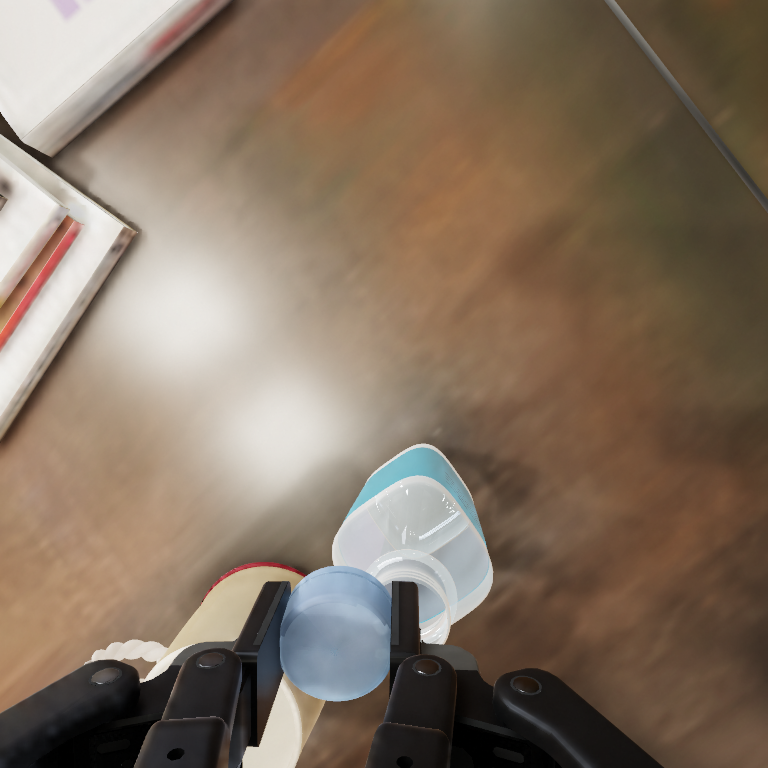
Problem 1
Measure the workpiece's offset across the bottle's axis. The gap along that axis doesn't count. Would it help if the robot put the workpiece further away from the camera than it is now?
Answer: Yes

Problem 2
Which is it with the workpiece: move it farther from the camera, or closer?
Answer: Move it farther from the camera, 1.7 mm.

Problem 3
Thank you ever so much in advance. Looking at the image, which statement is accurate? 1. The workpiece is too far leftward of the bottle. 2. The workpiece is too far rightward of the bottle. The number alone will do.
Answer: 1

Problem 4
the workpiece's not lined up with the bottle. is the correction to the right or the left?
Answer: to the right

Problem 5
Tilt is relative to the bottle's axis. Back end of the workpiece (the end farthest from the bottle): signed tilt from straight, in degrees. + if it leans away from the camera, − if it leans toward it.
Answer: 6°

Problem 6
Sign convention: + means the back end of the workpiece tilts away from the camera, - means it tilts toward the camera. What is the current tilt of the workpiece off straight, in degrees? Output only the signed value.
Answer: +6

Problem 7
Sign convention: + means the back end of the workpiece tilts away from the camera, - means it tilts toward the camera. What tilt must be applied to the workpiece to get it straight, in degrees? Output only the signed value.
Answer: -6

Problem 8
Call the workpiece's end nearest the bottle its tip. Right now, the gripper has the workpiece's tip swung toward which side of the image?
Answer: Left

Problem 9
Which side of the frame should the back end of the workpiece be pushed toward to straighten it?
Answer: Left
